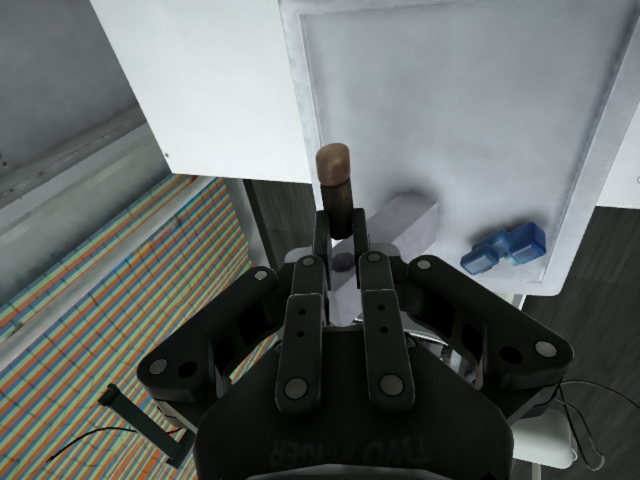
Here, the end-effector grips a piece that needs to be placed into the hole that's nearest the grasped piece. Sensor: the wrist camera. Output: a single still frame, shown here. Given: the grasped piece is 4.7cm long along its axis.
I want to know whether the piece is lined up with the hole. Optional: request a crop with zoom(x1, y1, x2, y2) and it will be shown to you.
zoom(250, 140, 440, 330)
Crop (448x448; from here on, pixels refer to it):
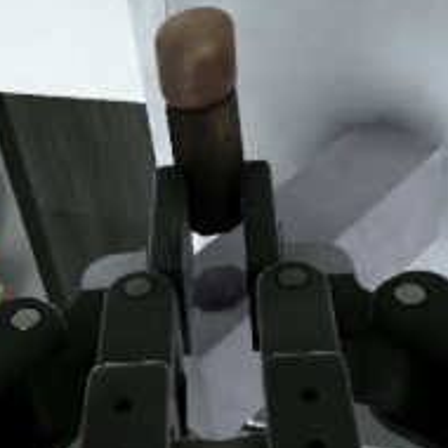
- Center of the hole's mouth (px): (218, 288)
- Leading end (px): (217, 219)
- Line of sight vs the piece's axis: 51.7°
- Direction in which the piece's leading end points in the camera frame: [0.15, 0.76, 0.63]
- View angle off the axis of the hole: 47.1°
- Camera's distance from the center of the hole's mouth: 20.7 cm
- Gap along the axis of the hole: 22 mm
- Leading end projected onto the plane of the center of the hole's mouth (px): (228, 291)
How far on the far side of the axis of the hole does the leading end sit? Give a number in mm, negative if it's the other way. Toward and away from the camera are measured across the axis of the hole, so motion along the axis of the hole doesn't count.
-2
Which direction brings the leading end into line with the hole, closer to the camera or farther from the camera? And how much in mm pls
2 mm farther
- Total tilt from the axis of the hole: 0.5°
